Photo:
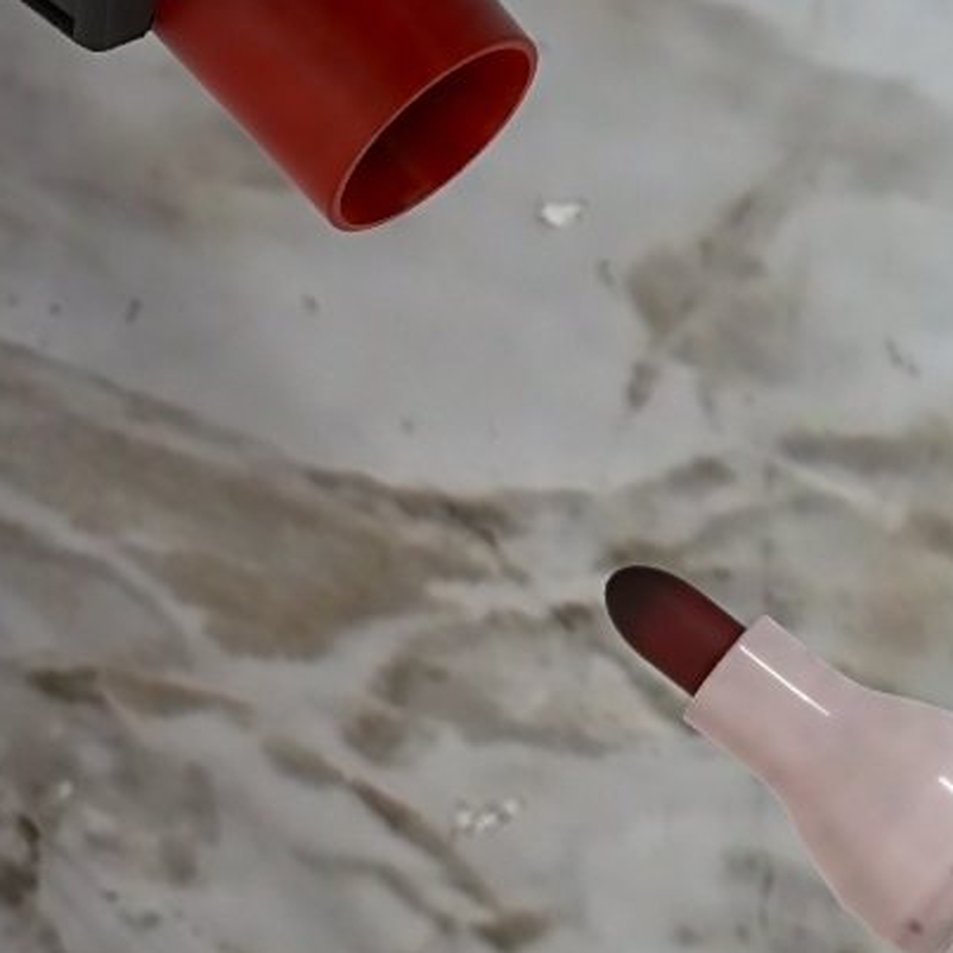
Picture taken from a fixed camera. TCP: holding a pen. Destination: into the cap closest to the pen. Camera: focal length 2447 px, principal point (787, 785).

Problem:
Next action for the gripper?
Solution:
Swing the pen's rear end 11° left, pivoting on its leading end. Shift the pen 8.7 mm right and 4.7 mm to the far side. Then slide it straight in.
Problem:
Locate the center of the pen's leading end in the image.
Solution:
(610, 576)
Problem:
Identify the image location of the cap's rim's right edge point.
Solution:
(524, 59)
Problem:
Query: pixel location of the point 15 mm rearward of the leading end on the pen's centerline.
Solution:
(825, 746)
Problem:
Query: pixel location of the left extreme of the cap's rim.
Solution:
(347, 216)
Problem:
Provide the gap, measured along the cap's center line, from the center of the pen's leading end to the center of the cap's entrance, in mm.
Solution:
26.2 mm
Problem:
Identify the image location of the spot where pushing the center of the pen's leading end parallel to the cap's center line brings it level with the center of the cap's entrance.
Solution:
(301, 219)
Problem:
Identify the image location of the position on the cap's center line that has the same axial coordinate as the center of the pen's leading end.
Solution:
(736, 483)
